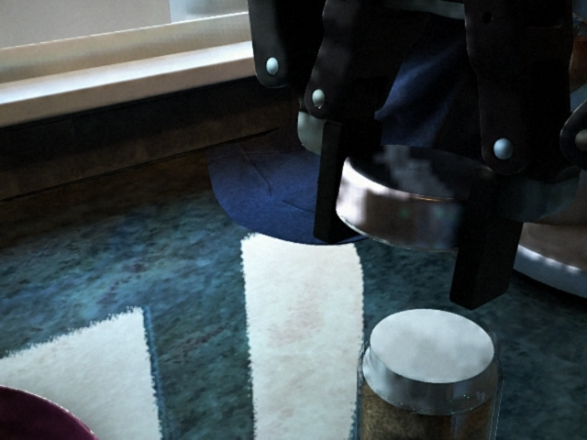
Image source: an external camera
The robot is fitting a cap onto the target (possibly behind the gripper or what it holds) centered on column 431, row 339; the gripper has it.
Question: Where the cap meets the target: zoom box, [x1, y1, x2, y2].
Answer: [250, 100, 570, 420]
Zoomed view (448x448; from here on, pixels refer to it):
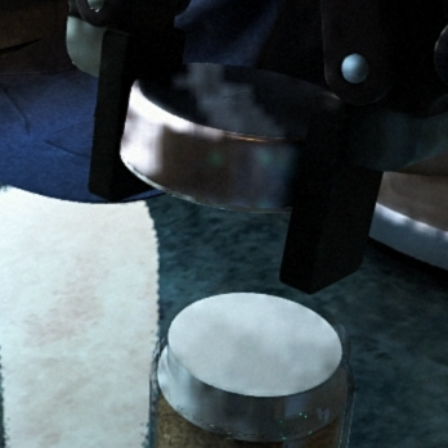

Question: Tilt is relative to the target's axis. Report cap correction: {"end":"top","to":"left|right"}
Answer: {"end":"top","to":"left"}

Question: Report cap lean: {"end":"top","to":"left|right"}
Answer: {"end":"top","to":"right"}

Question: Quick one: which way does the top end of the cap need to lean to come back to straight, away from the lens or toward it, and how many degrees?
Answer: Toward the lens, 3.5°

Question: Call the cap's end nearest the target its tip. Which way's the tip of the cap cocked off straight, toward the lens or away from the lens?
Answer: Toward

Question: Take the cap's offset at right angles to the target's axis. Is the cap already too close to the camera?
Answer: No

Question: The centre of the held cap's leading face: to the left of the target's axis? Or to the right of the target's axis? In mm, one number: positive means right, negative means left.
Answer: -7.3

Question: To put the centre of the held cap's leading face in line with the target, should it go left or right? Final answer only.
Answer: Right

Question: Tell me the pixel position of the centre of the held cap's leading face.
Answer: (228, 164)

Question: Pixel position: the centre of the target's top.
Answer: (254, 336)

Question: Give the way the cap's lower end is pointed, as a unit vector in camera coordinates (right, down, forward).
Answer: [-0.10, 0.91, 0.41]

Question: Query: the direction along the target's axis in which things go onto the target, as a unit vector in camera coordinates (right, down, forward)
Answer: [0.03, 0.90, 0.44]

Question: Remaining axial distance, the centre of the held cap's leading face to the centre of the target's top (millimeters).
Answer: 37.7 mm

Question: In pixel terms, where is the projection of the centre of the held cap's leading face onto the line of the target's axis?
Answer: (264, 179)

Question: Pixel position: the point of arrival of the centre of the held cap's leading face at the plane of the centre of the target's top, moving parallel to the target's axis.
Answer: (220, 317)

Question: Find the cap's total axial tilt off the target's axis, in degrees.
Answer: 7.6 deg
